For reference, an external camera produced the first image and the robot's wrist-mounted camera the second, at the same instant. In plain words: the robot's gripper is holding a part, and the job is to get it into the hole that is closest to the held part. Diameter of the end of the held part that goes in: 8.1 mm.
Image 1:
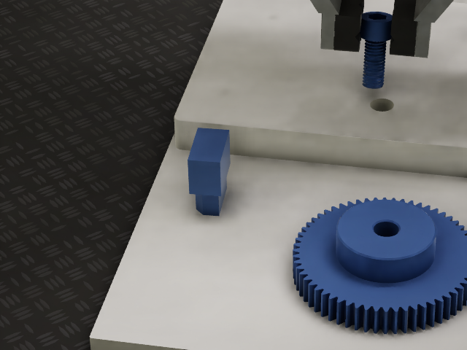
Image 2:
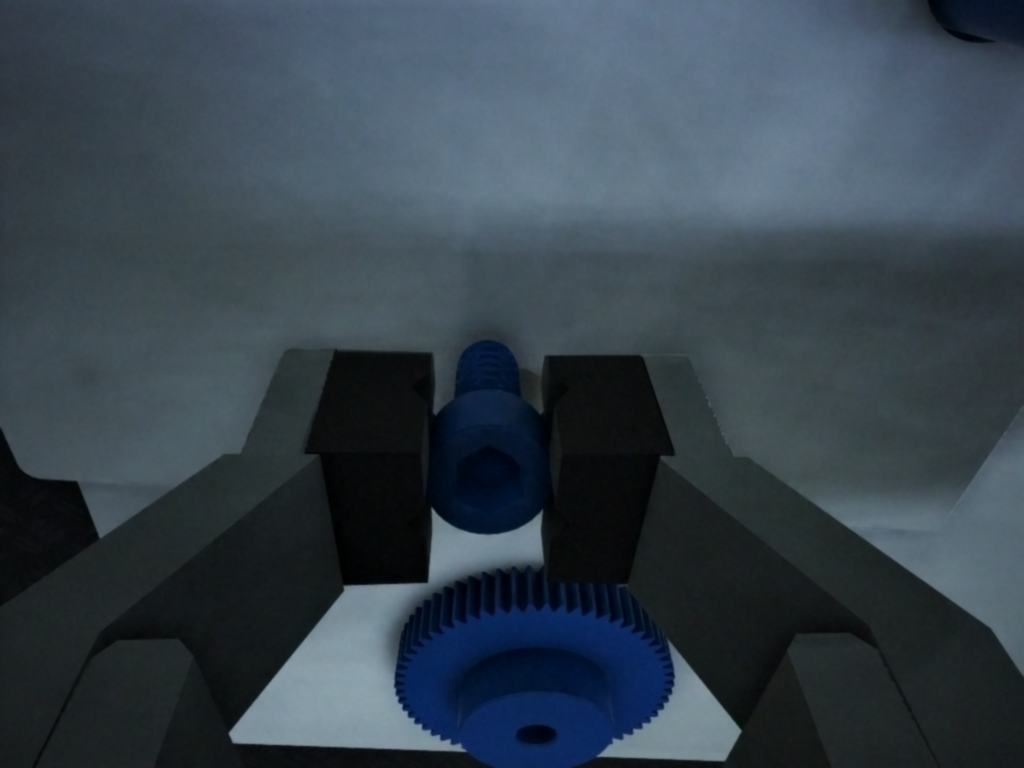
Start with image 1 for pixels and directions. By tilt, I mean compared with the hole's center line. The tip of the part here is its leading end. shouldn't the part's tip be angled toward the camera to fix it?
no
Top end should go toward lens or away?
toward
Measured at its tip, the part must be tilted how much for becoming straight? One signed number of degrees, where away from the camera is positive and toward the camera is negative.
+11°
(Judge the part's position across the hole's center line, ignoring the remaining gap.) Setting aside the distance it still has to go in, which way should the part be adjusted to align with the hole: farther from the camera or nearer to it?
Nearer
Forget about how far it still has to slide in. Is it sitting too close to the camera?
No
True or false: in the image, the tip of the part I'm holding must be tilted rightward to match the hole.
True
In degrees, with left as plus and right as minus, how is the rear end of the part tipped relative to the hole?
-2°
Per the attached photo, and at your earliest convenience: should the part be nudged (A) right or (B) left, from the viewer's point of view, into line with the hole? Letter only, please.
A
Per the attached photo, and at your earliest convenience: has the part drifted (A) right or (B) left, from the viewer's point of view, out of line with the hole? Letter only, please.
B
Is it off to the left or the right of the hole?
left
